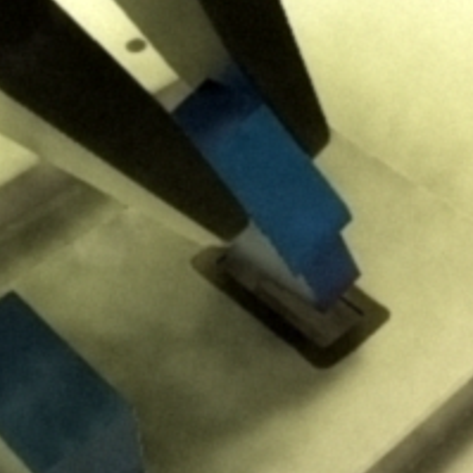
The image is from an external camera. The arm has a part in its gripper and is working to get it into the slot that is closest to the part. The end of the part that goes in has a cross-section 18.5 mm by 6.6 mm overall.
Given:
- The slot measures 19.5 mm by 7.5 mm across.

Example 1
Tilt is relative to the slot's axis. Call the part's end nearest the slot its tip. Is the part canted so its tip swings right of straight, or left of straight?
Right
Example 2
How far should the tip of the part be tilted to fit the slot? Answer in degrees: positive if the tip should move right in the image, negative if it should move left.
-19.6°
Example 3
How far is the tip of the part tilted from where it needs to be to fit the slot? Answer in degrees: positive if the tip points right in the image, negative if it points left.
+19.6°
